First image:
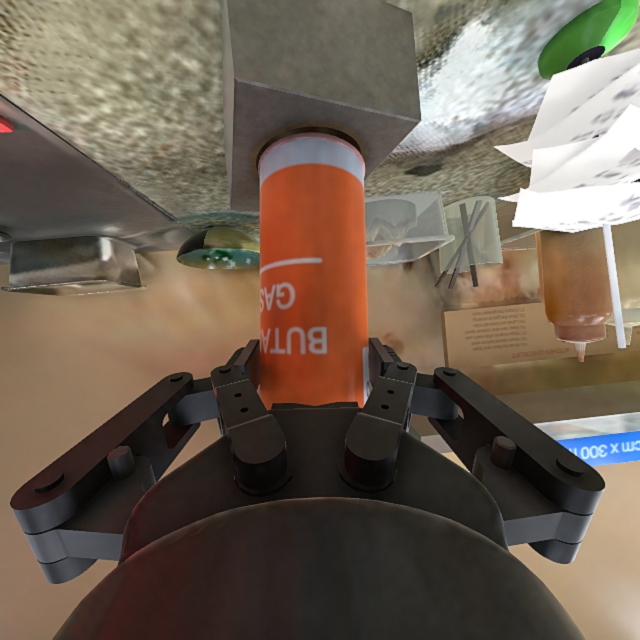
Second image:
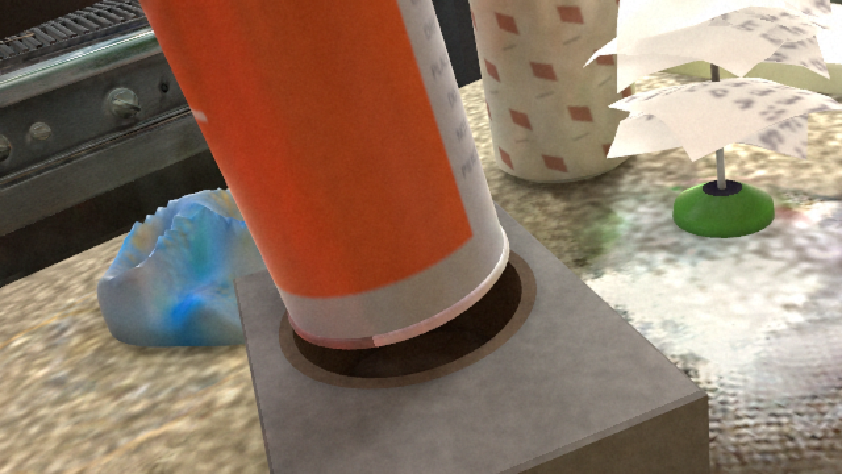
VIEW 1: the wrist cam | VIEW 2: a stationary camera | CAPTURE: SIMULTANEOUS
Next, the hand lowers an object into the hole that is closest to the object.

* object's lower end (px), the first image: [312, 173]
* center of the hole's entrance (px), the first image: [309, 166]
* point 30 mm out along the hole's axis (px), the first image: [313, 213]
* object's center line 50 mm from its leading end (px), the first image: [313, 252]
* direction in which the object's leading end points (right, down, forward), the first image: [-0.02, -1.00, 0.06]
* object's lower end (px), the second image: [398, 277]
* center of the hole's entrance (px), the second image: [405, 301]
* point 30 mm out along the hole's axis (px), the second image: [382, 208]
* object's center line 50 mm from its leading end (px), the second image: [335, 116]
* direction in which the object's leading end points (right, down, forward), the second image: [0.31, 0.84, 0.44]
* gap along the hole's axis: 7 mm
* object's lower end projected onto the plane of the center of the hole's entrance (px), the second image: [403, 296]
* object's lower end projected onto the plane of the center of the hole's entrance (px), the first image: [311, 163]
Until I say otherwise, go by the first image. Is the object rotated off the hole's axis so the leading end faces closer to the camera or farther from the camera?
farther
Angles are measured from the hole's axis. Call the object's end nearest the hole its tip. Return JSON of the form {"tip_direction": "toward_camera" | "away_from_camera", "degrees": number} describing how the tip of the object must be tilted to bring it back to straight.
{"tip_direction": "toward_camera", "degrees": 5}
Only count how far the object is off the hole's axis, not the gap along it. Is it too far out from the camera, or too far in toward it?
Too far in toward the camera, 3 mm.
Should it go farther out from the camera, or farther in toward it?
Farther out from the camera, 3 mm.
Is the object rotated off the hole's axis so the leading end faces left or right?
right
